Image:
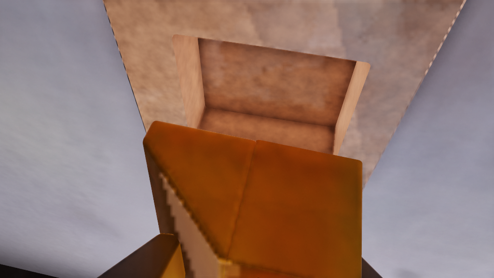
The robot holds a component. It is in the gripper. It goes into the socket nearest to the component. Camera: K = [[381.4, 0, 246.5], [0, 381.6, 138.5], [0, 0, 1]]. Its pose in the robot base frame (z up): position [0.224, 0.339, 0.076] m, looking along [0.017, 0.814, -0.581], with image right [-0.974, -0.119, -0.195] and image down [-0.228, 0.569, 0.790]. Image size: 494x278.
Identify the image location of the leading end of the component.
x=247, y=198

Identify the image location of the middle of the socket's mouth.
x=263, y=113

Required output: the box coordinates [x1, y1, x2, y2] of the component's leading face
[152, 116, 364, 257]

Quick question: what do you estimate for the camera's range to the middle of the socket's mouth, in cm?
8.2 cm

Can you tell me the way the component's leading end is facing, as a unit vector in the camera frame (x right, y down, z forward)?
[0.20, -0.72, 0.67]

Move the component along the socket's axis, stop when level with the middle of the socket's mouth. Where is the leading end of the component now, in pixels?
x=267, y=108

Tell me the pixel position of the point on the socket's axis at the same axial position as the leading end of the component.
x=243, y=201

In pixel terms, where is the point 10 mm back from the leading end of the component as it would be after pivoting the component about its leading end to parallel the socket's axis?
x=235, y=252

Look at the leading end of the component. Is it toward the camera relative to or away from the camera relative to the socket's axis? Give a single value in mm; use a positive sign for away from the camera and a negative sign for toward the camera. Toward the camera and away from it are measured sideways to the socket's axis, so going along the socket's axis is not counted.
-1.9

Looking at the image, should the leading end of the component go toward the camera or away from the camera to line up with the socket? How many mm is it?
1.9 mm away

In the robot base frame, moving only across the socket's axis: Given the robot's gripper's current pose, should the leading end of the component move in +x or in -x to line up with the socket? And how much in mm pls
0.5 mm +x

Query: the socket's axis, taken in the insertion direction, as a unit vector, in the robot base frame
[0.00, 0.00, -1.00]

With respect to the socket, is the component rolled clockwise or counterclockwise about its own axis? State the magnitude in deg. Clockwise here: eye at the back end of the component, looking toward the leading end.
2° clockwise

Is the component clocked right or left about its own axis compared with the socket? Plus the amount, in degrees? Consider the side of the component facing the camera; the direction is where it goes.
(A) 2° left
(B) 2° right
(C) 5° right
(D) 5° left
B

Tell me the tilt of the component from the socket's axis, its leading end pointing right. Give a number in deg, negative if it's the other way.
+1

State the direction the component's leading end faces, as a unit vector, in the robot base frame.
[-0.02, 0.11, -0.99]

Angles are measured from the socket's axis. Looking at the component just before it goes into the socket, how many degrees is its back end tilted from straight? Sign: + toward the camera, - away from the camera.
+6°

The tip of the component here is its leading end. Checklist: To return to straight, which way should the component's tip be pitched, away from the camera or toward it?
The tip should be pitched 6° toward the camera.

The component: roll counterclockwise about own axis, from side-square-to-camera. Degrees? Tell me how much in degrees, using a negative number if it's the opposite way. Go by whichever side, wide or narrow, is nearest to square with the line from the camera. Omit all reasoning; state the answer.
+3
